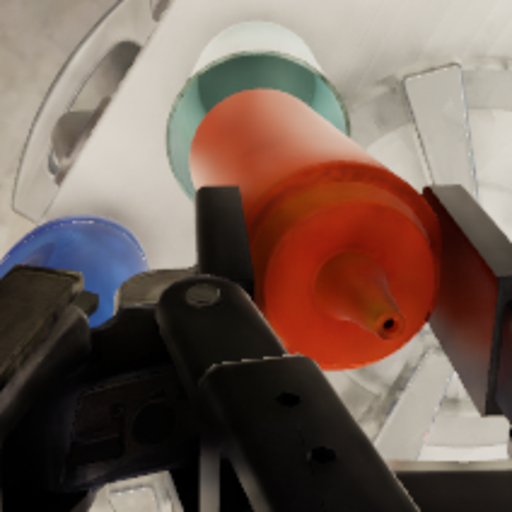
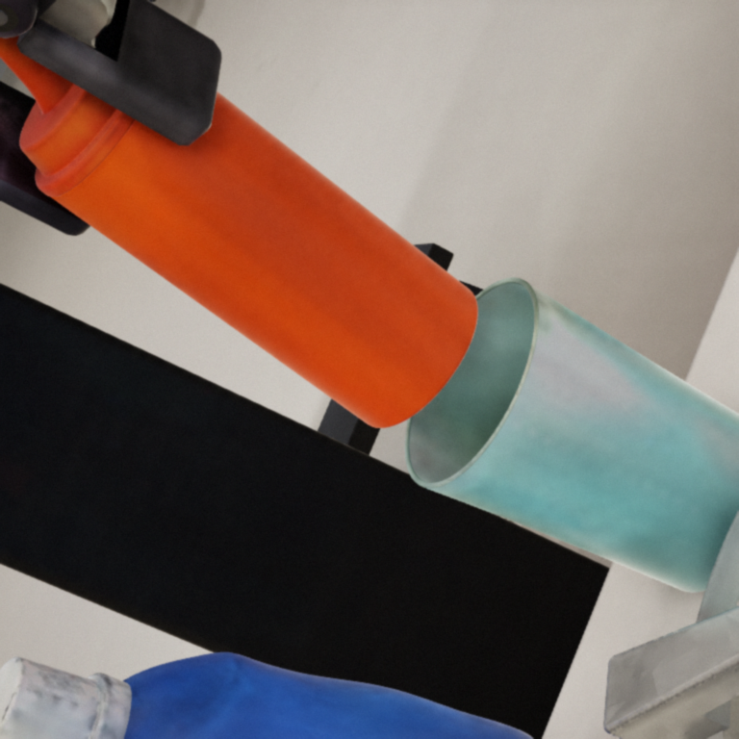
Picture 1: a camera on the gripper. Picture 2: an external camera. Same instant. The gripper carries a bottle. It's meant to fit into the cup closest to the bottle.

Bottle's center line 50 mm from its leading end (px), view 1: [298, 213]
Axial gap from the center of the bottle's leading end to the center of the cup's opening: 11.8 mm
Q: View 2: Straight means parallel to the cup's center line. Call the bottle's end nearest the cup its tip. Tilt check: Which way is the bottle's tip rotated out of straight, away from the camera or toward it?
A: The tip is rotated 3° away from the camera.
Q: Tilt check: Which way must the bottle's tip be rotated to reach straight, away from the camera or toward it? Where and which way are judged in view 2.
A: The tip must be rotated 3° toward the camera.
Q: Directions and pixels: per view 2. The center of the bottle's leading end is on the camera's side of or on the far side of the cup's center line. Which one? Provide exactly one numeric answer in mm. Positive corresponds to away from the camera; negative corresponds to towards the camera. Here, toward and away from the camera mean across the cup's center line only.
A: -0.5
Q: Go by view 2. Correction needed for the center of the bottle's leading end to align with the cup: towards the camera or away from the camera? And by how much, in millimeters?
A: Away, 0.5 mm
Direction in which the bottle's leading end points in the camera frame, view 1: [-0.03, -0.23, 0.97]
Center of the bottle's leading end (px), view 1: [258, 158]
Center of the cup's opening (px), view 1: [257, 141]
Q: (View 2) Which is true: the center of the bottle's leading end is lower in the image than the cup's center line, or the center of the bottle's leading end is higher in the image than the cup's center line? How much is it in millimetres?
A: Lower, 0.3 mm
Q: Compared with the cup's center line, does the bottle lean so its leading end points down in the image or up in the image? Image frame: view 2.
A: Down
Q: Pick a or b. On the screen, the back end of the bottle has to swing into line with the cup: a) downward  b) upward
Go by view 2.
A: a
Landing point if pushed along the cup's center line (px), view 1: [258, 144]
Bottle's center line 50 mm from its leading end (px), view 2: [232, 217]
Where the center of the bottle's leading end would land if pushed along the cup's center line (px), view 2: [469, 382]
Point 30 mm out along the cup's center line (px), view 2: [345, 319]
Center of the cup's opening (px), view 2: [468, 381]
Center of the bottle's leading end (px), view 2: [421, 358]
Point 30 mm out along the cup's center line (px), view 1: [258, 179]
